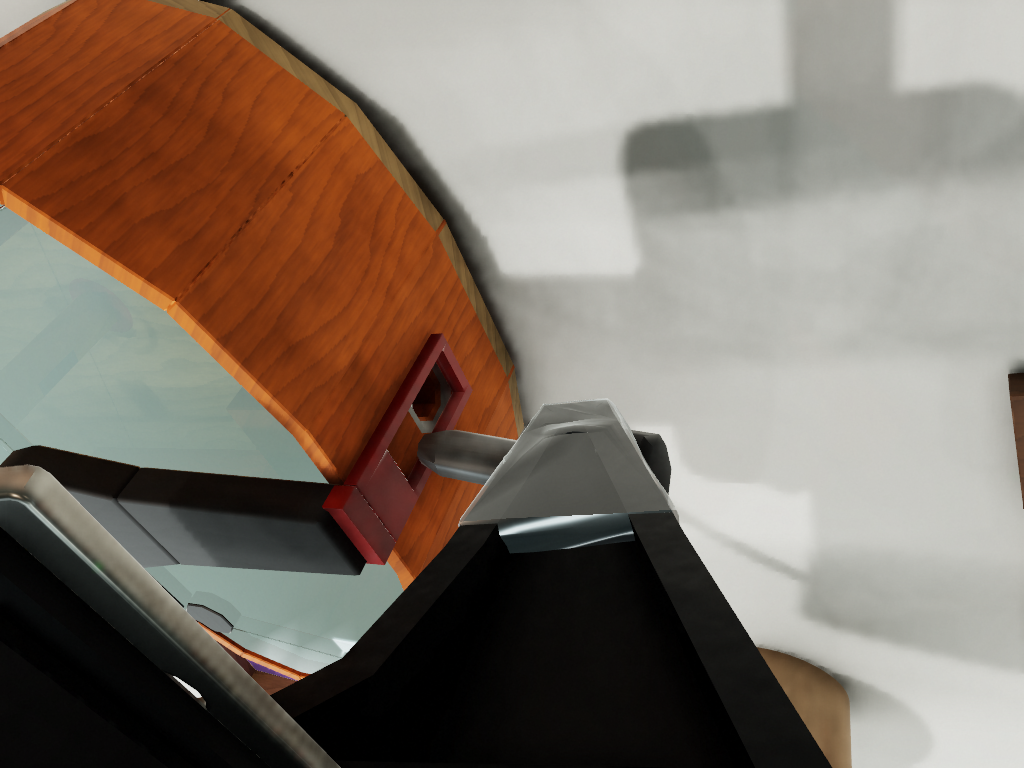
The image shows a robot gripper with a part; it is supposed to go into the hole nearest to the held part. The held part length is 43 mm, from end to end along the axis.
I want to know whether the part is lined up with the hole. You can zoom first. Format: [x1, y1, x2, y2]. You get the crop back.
[220, 300, 570, 650]
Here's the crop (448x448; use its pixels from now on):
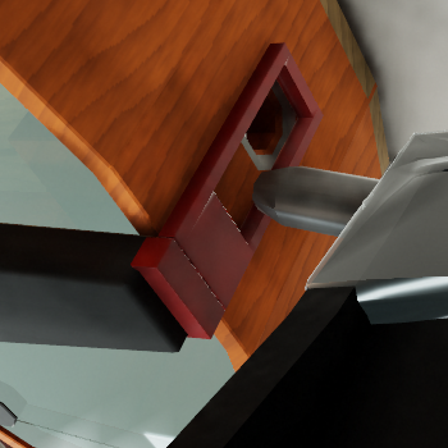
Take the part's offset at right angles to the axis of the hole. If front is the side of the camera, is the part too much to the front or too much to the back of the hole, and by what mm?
Too much to the front, 8.1 mm.
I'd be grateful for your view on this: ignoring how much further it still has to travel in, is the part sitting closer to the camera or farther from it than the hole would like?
closer
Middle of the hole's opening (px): [266, 152]
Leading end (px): [262, 189]
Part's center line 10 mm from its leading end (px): [323, 201]
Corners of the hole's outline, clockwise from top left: [283, 71], [309, 118], [248, 239], [217, 191]
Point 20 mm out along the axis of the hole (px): [386, 150]
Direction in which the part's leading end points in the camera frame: [-0.87, -0.12, 0.48]
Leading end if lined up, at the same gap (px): [293, 152]
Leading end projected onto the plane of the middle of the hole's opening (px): [234, 189]
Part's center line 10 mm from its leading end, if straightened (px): [324, 190]
